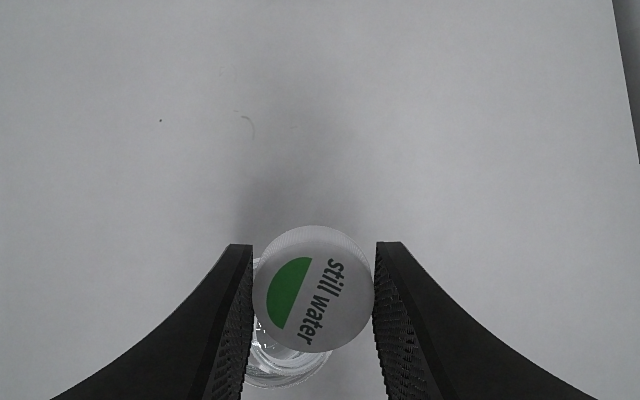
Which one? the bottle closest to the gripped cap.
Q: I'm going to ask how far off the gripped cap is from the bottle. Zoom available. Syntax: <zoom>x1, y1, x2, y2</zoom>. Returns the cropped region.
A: <zoom>180, 70, 510, 400</zoom>
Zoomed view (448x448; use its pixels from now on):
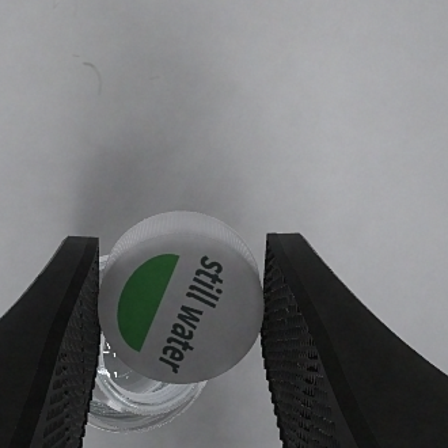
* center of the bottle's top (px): [152, 352]
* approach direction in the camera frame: [-0.17, 0.21, 0.96]
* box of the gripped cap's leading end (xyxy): [103, 211, 258, 354]
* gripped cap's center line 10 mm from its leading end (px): [181, 307]

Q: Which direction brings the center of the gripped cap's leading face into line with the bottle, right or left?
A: left

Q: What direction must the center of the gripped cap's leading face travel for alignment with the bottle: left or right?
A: left
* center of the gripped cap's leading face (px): [181, 285]

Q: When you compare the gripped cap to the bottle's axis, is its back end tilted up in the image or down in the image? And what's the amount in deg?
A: 27° down

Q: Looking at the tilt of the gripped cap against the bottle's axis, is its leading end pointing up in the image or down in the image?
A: up

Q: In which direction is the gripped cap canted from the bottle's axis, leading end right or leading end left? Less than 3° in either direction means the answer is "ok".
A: right

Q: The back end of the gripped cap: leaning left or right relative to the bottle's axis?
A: left

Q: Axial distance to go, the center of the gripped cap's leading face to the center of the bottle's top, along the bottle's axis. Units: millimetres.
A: Hard to tell from nearly end-on: roughly 17 to 33 mm. A look from the side would help.

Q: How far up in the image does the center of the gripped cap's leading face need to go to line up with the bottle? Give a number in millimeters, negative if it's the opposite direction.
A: -14

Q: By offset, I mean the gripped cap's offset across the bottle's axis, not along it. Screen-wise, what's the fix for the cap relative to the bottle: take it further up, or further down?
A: Take it further down on the screen.
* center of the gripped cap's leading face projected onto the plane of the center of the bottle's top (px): [168, 288]
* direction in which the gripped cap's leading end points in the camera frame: [-0.01, -0.25, 0.97]
